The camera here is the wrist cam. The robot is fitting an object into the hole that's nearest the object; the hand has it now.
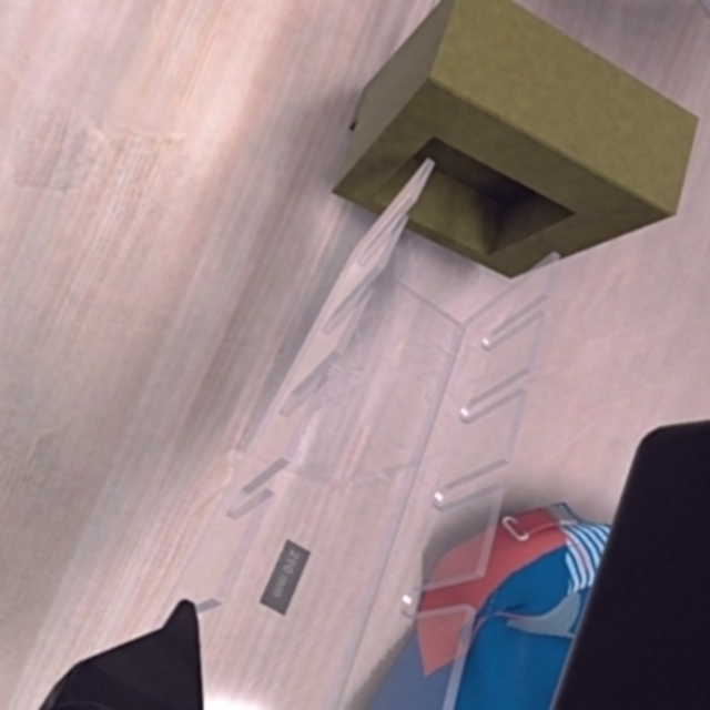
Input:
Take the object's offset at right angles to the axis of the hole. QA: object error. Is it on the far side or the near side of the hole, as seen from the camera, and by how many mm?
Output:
Far side, 2.8 mm
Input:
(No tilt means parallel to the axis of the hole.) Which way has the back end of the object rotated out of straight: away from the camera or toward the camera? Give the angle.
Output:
Toward the camera, 24°
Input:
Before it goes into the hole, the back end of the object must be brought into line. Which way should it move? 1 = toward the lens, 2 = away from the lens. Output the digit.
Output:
2
